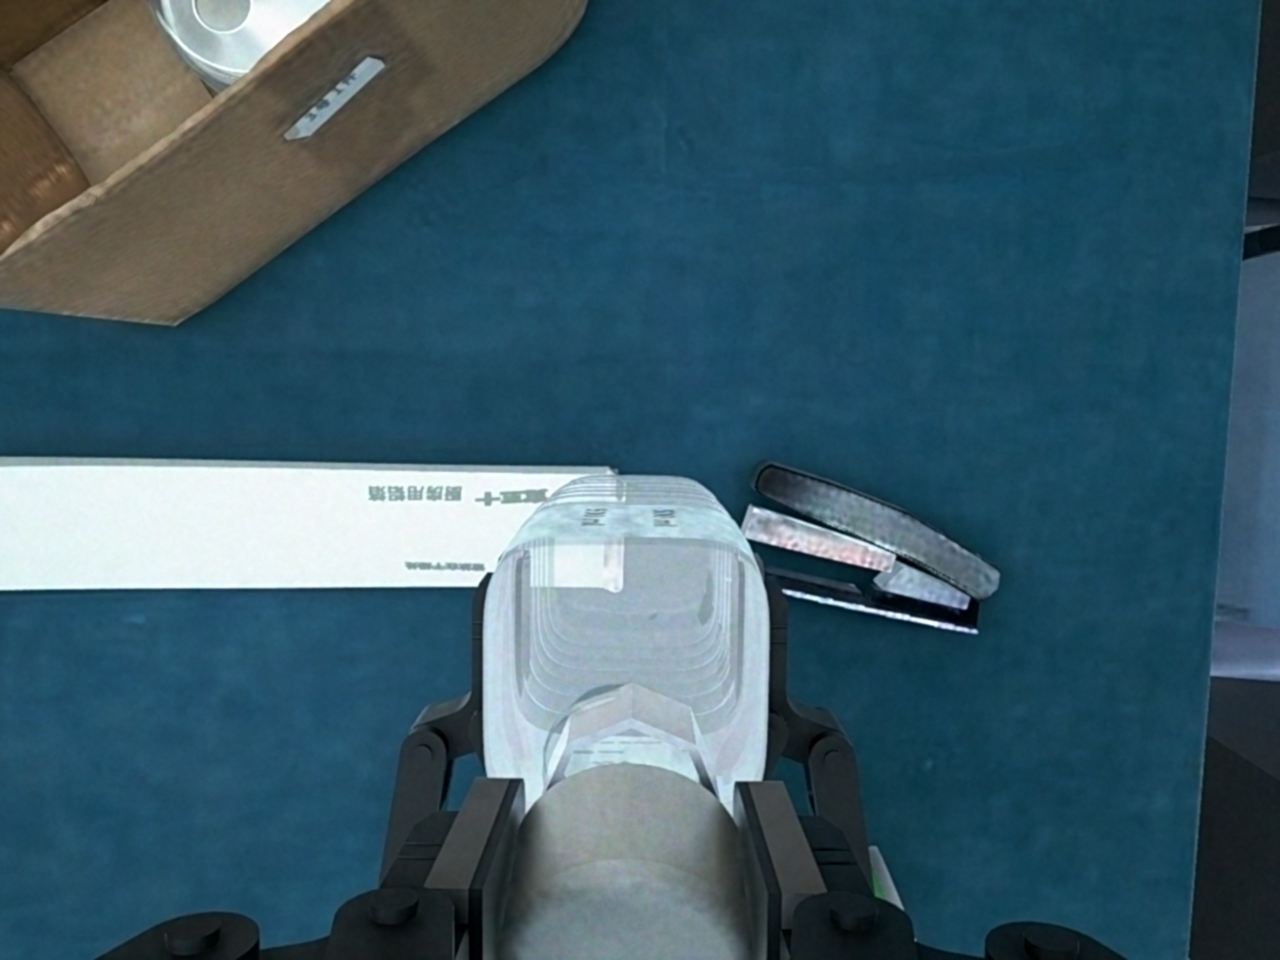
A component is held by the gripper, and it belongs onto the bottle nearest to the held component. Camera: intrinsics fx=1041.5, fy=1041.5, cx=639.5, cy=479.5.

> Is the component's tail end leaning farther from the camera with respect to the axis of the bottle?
yes
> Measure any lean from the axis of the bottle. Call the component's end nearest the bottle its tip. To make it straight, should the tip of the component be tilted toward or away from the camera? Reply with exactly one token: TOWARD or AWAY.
AWAY
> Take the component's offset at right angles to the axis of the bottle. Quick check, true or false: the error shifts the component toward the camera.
False
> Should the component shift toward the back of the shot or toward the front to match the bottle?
Toward the front
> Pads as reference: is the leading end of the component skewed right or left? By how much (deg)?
right, 0.1°
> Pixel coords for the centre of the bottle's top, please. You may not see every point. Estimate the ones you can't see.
(630, 807)
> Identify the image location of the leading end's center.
(628, 860)
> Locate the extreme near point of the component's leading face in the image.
(631, 762)
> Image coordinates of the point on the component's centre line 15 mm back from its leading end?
(626, 940)
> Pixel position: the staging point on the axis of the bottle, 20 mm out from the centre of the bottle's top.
(628, 872)
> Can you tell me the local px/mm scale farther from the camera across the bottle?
6.6
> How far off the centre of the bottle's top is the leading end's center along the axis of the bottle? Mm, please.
6.5 mm
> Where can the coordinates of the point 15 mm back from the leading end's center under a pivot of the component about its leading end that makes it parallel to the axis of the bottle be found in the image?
(627, 916)
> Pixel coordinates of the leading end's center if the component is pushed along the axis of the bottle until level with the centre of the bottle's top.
(629, 840)
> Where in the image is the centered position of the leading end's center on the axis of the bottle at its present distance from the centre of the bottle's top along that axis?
(630, 826)
